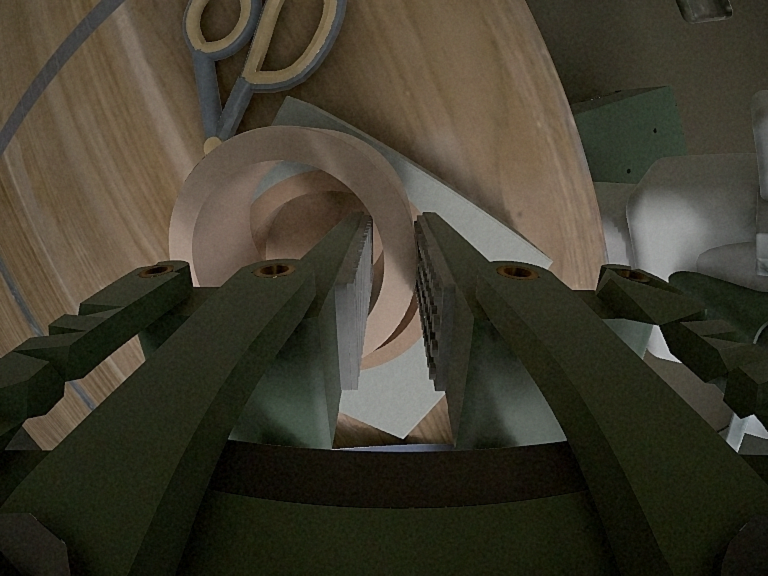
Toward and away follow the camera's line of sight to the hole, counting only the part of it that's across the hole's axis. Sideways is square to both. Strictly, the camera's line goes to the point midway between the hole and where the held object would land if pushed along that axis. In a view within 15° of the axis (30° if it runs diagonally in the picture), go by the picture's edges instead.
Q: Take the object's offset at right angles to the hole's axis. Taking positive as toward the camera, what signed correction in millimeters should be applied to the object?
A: -20.7 mm
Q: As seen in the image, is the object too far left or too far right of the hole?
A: Too far left
